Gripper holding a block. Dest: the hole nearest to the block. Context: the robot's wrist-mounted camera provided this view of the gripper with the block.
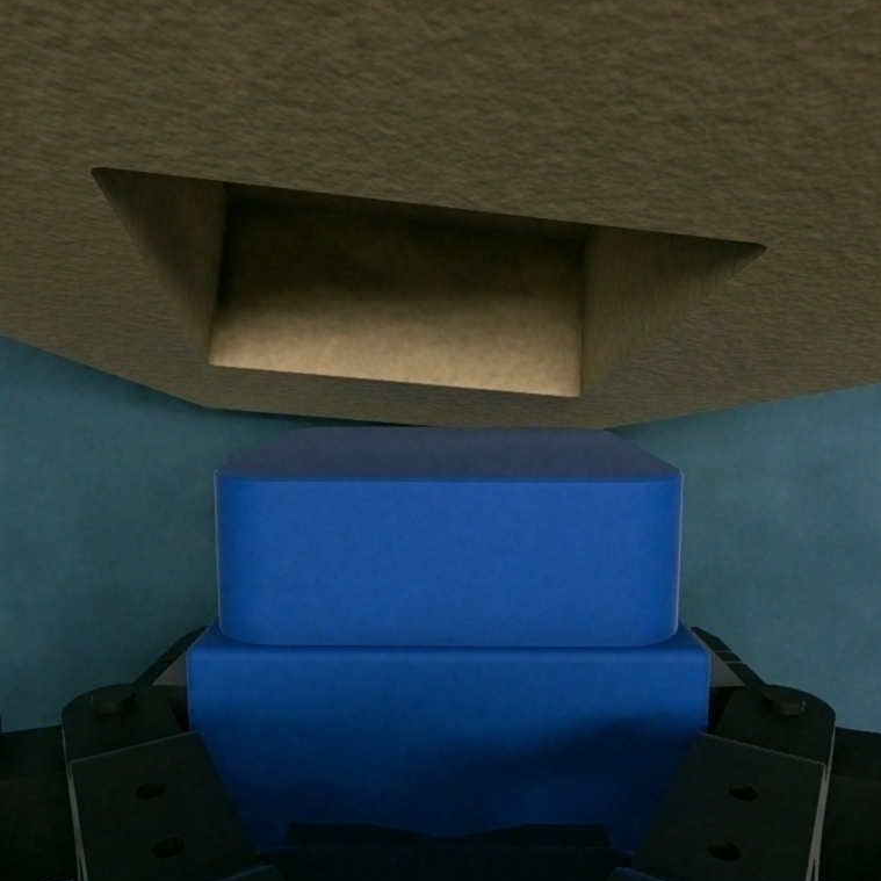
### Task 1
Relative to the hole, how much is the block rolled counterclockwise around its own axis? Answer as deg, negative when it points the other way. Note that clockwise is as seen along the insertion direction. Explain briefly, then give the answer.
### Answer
Across its leading end, its midline runs from (258, 445) to (640, 446)
Matched to the hole, that would run from (253, 449) to (632, 443)
So it's rolled about 8° counterclockwise
Answer: 8

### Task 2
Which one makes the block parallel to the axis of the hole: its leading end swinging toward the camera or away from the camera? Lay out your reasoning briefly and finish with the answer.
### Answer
If it were straight, the block would be seen about 80° from end-on
It's seen about 97° from end-on
Its back end leans 97 - 80 = 17° away from the camera, so its leading end points toward the camera
Answer: Away

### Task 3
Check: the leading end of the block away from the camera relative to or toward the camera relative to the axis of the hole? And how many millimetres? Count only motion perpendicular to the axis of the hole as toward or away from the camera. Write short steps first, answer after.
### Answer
Leading end at (449, 446), hole at (416, 320)
Gap along the axis ≈ 13.8 mm
Pushed straight in, it lands at (453, 360)
Its miss has a component of 37.1 px away from the camera
Scale that way ≈ 2.13 px/mm
Offset = 37.1 / 2.13 = 17.4 mm
Answer: 17.4 mm away

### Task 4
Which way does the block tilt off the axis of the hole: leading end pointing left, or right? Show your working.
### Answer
Leading end at (449, 446)
50 mm back along its center line: (448, 750)
If it were straight, that would be at (429, 790)
The difference has a component of 20.2 px right
At about 6.54 px/mm, that's 20.2 / 6.54 = 3.1 mm
Its back end leans asin(3.1 / 50) = 4° that way, so its leading end points left
Answer: Left

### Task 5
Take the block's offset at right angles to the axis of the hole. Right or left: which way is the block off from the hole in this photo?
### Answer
It's off to the right.
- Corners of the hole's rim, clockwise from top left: (85, 165), (773, 245), (578, 397), (209, 364)
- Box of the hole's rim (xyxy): [85, 165, 773, 397]
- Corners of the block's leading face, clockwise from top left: (194, 478), (297, 426), (603, 426), (702, 479)
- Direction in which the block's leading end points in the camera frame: [0.00, -0.99, -0.12]
